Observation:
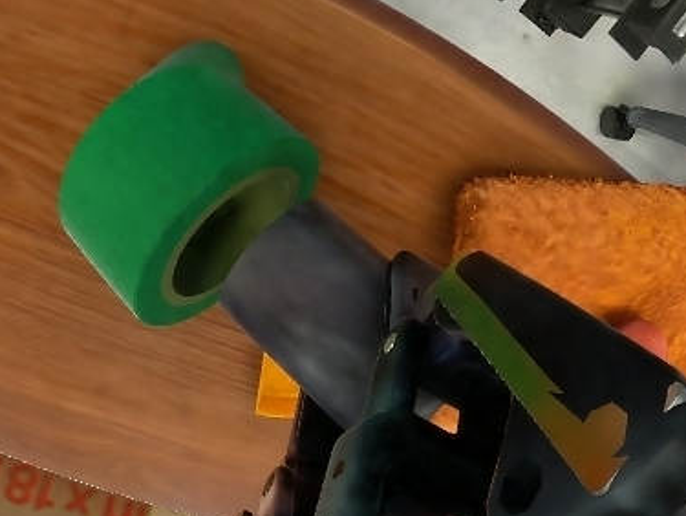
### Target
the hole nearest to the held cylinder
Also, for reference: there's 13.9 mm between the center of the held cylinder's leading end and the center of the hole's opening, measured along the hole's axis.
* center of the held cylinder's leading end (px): (273, 256)
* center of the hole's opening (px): (233, 239)
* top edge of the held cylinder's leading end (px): (324, 203)
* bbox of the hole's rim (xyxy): [172, 177, 289, 296]
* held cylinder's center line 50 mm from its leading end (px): (401, 376)
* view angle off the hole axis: 68 deg
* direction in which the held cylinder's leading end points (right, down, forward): [-0.73, -0.68, 0.08]
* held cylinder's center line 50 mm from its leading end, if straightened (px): (399, 378)
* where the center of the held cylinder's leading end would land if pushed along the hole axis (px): (242, 225)
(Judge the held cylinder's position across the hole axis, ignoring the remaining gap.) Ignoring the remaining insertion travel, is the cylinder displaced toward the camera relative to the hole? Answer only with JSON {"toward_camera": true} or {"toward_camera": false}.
{"toward_camera": true}
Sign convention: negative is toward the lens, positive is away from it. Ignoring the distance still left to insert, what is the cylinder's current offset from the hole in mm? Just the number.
-2.8
